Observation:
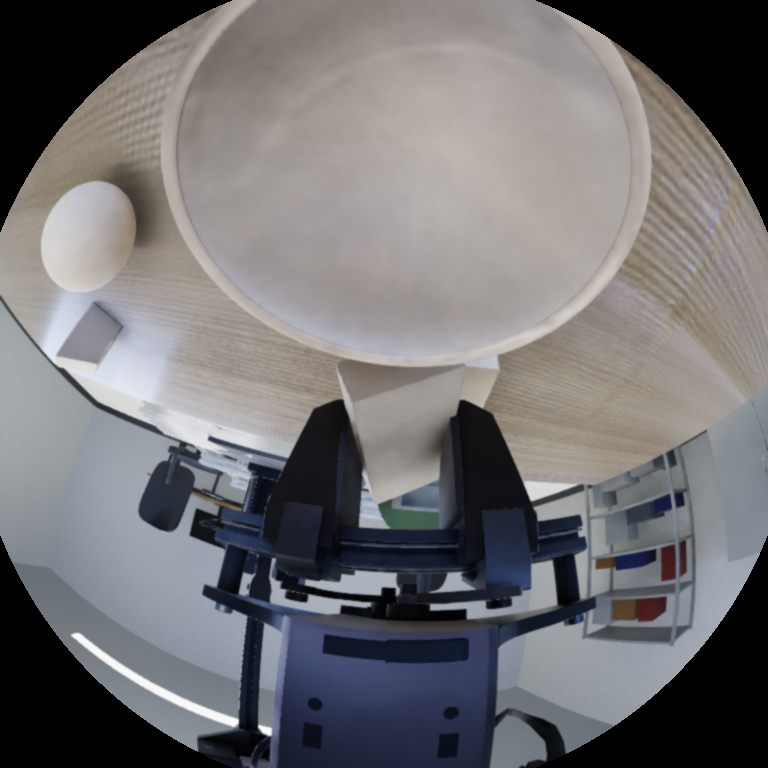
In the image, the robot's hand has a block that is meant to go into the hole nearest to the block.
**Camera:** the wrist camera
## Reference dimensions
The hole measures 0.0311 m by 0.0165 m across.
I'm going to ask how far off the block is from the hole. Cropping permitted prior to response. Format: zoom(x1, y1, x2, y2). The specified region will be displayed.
zoom(300, 330, 520, 550)
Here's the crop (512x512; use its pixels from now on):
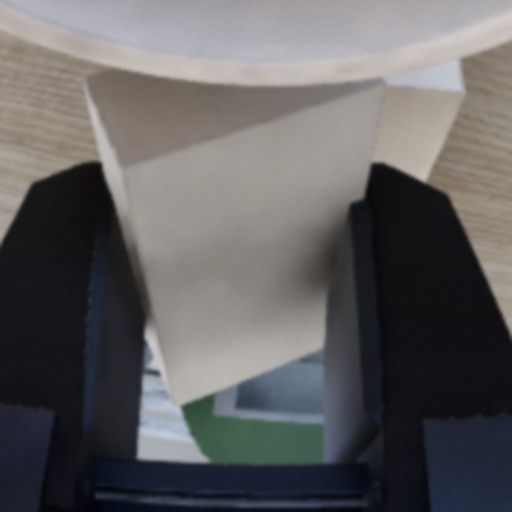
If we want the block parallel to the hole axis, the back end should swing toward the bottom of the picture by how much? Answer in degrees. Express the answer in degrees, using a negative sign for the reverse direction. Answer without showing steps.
11.6
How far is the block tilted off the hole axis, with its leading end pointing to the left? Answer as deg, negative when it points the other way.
1.3
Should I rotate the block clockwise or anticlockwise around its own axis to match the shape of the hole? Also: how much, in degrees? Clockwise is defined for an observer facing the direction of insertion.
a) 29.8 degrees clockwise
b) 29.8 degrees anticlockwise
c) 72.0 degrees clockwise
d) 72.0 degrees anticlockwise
a
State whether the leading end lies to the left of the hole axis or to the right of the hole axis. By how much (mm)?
left, 13.7 mm
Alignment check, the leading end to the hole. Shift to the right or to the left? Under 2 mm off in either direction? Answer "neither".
right
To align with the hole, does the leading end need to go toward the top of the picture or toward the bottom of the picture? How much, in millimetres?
up, 0.3 mm
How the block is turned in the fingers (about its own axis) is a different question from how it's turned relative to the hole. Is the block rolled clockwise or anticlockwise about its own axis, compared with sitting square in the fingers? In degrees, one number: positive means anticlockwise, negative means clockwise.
25.2
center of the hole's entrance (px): (303, 378)
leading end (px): (238, 342)
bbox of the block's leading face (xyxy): [144, 280, 332, 408]
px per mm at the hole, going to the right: 4.4
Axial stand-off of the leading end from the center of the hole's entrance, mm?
Hard to tell from nearly end-on: about 28 to 44 mm. A look from the side would settle it.
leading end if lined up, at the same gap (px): (315, 336)
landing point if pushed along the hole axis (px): (242, 382)
